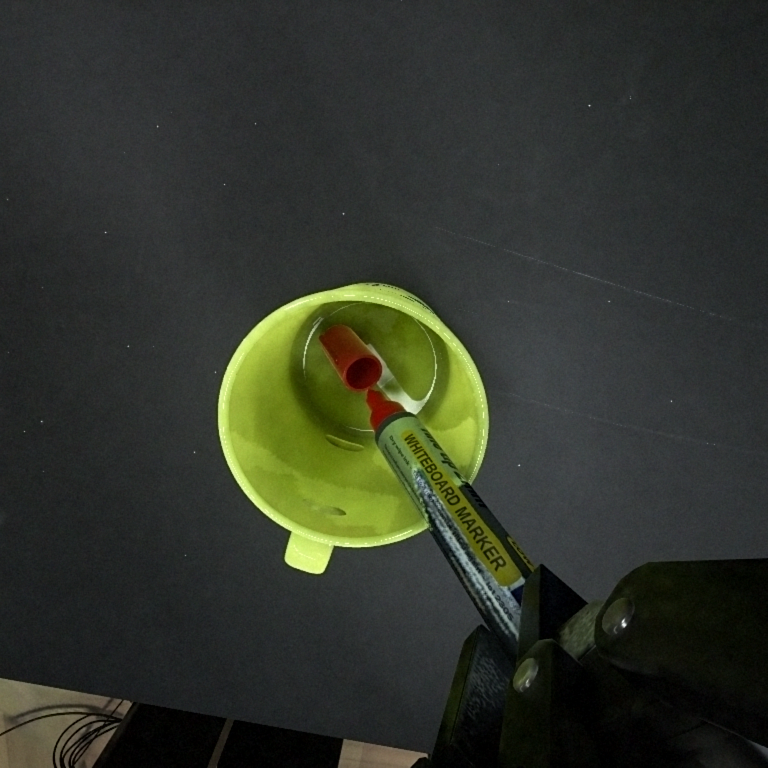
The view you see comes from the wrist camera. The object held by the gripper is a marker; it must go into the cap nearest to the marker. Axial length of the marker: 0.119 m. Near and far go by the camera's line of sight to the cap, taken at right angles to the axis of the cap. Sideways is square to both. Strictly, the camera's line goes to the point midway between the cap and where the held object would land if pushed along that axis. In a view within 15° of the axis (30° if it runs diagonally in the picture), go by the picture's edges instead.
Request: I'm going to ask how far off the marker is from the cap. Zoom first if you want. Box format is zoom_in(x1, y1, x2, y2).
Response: zoom_in(290, 330, 420, 460)
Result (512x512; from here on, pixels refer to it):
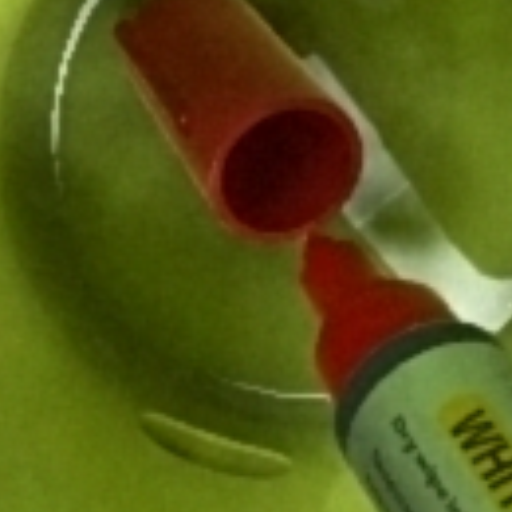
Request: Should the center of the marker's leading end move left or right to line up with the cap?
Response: Right
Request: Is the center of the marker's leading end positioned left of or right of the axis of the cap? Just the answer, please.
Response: Left
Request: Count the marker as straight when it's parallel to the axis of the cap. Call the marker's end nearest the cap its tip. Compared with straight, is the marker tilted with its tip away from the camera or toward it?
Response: It's tilted with its tip toward the camera.
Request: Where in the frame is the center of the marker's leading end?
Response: (311, 238)
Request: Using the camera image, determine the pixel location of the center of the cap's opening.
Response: (288, 172)
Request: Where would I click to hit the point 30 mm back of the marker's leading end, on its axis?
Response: (435, 418)
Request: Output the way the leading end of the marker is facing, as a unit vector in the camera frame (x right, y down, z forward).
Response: [-0.40, -0.53, 0.75]
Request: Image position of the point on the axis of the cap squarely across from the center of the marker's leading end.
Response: (326, 222)
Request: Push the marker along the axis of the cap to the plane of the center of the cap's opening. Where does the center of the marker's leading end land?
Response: (273, 187)
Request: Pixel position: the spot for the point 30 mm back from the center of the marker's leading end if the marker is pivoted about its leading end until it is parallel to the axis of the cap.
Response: (435, 406)
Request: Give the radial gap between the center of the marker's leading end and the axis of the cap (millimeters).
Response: 2 mm
